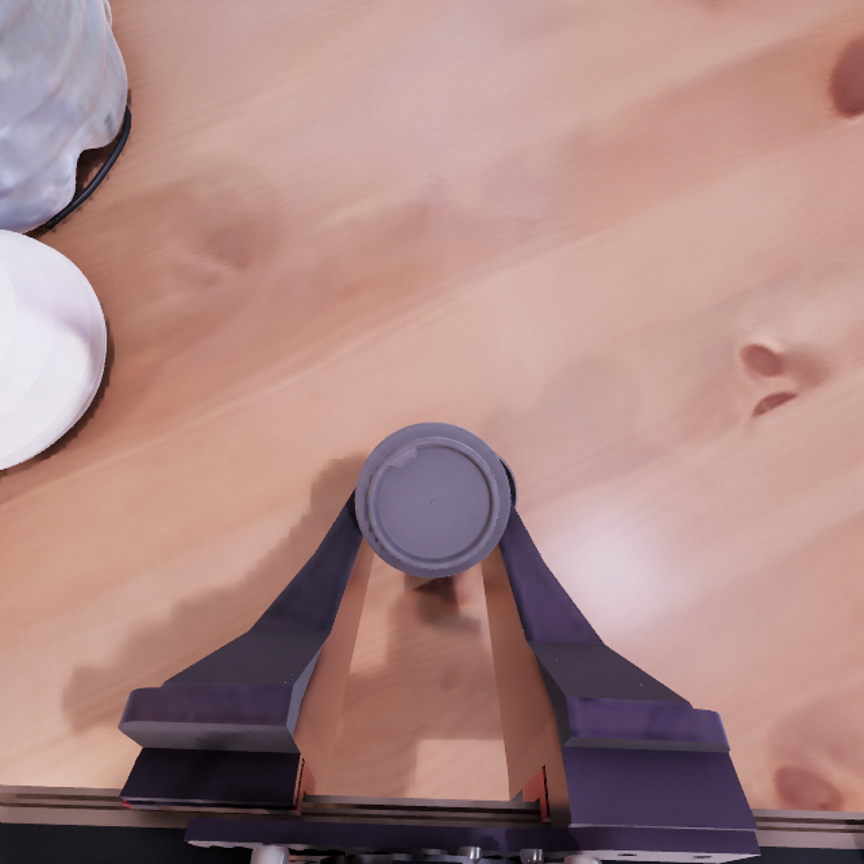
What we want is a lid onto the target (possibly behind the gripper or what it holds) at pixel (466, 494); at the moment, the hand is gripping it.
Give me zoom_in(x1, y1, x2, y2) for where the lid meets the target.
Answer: zoom_in(300, 370, 560, 630)
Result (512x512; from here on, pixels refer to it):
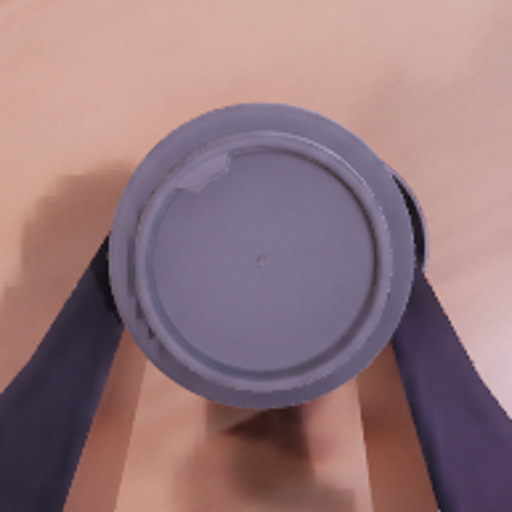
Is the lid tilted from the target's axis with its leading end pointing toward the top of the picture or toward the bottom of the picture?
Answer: Up
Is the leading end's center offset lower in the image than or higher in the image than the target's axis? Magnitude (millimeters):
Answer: Lower, 4 mm
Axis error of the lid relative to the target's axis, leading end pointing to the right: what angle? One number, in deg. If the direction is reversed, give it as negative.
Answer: -1
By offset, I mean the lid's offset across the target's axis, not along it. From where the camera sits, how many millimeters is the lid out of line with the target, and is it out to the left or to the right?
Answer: 10 mm, to the left
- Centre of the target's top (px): [328, 244]
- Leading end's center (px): [261, 253]
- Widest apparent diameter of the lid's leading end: 303 px
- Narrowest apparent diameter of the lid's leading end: 299 px
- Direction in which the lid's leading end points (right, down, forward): [-0.03, -0.03, 1.00]
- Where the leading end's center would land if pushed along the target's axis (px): [260, 272]
